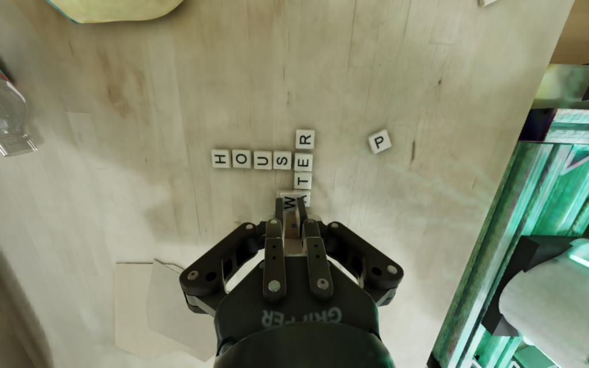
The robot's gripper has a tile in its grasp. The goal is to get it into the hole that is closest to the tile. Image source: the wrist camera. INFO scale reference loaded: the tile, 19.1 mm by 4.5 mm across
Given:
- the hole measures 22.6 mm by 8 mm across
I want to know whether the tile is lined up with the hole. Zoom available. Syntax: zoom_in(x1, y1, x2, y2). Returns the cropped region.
zoom_in(230, 150, 330, 250)
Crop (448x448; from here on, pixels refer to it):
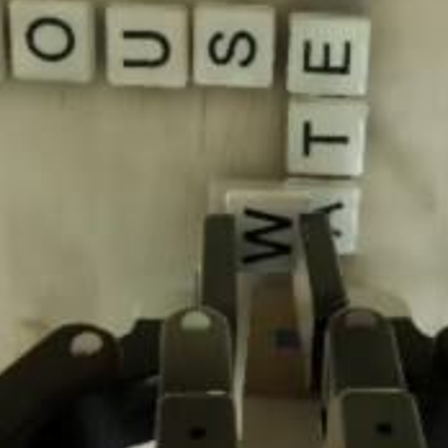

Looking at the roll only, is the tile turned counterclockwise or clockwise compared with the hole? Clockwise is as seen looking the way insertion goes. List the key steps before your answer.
Across its leading end, its midline runs from (225, 269) to (306, 269)
Matched to the hole, that would run from (225, 267) to (306, 271)
So it's rolled about 5° counterclockwise
Final answer: Counterclockwise

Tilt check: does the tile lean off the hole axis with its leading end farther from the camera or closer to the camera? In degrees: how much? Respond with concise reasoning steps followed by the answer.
Leading end at (266, 269)
10 mm back along its center line: (267, 230)
If it were straight, that would be at (267, 230)
The difference has a component of 0.6 px closer to the camera
At about 1.73 px/mm, that's 0.6 / 1.73 = 0.3 mm
Its tail end leans asin(0.3 / 10) = 2° that way, so its leading end points farther from the camera
Final answer: Farther, 2°

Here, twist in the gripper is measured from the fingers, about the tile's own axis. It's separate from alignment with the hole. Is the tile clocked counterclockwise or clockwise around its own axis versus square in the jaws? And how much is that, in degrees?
Counterclockwise, 1°

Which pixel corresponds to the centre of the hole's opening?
(321, 340)

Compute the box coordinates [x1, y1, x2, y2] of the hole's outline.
[273, 330, 369, 351]

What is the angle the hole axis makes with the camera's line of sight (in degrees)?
60°

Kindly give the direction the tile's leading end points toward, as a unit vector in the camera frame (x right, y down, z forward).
[-0.04, 0.94, 0.34]

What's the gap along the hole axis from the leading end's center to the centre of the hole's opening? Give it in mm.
17.0 mm

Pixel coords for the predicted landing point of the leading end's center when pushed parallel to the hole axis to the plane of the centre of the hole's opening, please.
(263, 333)

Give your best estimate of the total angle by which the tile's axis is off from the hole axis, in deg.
2°
